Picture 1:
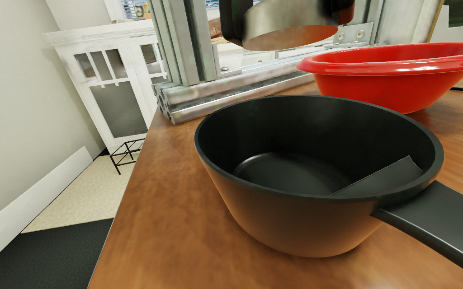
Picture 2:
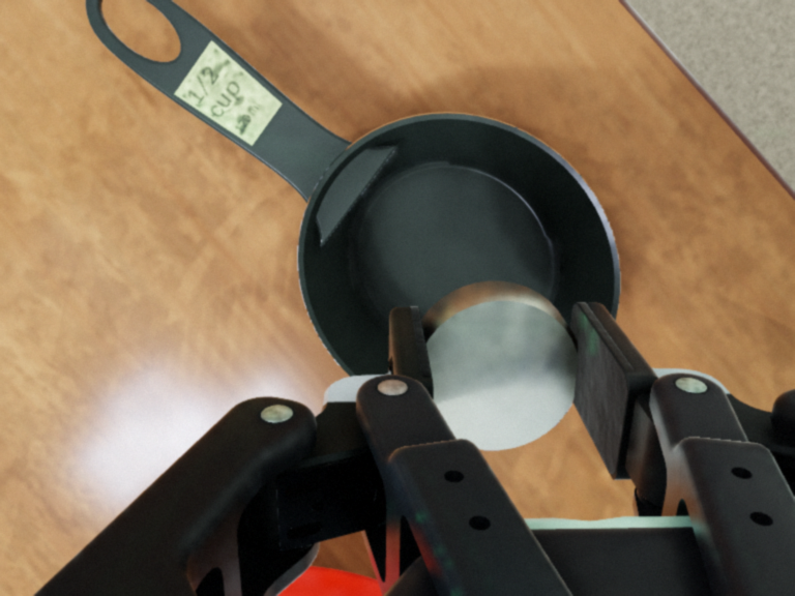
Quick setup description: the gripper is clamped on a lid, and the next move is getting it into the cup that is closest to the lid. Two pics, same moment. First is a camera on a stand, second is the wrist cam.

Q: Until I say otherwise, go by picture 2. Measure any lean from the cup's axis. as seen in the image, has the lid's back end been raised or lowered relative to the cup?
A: it's been lowered.
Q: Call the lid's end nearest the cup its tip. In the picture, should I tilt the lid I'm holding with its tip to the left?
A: No
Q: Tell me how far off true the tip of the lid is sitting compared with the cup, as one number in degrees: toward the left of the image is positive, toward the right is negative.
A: 5°
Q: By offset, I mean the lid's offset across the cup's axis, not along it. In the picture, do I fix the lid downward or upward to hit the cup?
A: Fix it upward in the picture.
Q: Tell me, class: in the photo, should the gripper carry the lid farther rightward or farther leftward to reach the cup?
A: It should carry it farther leftward.
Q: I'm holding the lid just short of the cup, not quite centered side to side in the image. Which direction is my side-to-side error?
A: Rightward.
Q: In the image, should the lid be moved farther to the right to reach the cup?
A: No
